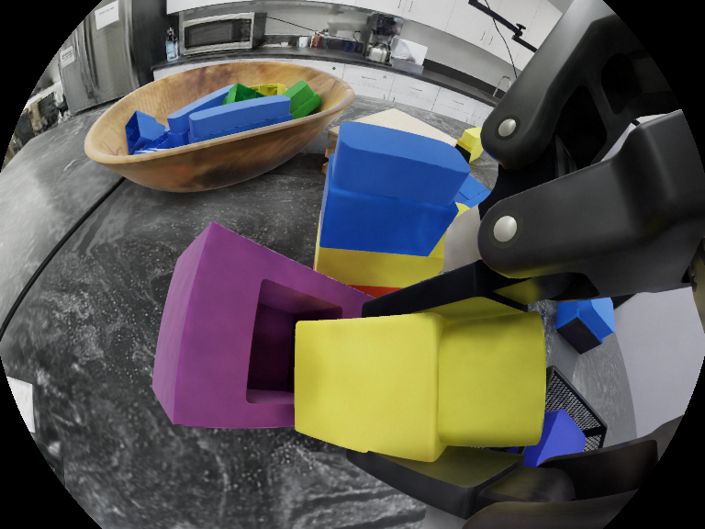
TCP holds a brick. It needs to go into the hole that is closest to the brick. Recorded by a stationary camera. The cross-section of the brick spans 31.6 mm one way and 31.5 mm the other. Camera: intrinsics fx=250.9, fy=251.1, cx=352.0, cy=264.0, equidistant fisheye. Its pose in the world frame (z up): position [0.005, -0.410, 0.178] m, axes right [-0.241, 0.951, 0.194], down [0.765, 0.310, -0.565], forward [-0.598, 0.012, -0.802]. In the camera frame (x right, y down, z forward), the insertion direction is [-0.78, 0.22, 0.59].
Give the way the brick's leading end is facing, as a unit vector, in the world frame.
[-0.01, -0.71, -0.71]

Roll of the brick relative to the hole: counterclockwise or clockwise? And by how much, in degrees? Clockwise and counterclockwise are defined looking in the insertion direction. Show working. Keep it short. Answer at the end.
Across its leading end, its midline runs from x=332, y=421 to x=332, y=324
Matched to the hole, that would run from x=328, y=422 to x=336, y=325
So it's rolled about 7° counterclockwise
Answer: 7° counterclockwise

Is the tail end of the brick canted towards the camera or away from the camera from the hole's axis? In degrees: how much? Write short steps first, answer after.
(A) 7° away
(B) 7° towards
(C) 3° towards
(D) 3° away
Leading end at x=332, y=374
50 mm back along its center line: x=505, y=378
If it were straight, that would be at x=504, y=373
The difference has a component of 1.3 px away from the camera
At about 0.51 px/mm, that's 1.3 / 0.51 = 2.5 mm
Its tail end leans asin(2.5 / 50) = 3° that way, so its leading end points towards the camera
Answer: D

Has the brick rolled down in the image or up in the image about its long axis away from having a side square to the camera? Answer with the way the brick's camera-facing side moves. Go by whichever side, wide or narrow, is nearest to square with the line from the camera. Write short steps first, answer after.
Across its leading end, its midline runs from x=332, y=421 to x=332, y=324
Square to the camera, that would run from x=326, y=422 to x=338, y=326
So it's rolled about 10° down in the image
Answer: Down

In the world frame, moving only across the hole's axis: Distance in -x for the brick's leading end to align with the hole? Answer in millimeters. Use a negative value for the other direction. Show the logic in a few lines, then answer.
Move down in the image ≈ -7.4 mm, along [0.94, 0.25, -0.22]
Move away from the camera ≈ -9.0 mm, along [-0.33, 0.70, -0.63]
x: -7.4 × 0.94 + -9.0 × -0.33 = -4.0 mm
Answer: 4.0

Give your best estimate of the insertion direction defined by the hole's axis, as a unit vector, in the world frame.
[0.00, -0.67, -0.75]

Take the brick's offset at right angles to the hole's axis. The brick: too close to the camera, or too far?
Too far

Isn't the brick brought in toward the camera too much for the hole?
No

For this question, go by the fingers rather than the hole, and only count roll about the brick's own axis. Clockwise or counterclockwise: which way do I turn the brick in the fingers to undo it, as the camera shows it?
clockwise

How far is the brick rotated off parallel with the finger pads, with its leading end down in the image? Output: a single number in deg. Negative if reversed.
1

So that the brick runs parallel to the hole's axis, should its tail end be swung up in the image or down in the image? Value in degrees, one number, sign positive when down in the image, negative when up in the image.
-1
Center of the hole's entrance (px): x=301, y=348
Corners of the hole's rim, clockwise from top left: x=262, y=277, x=342, y=307, x=336, y=402, x=245, y=403
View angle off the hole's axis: 40°
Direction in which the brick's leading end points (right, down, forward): [-0.81, 0.18, 0.56]
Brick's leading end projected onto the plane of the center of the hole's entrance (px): x=321, y=373
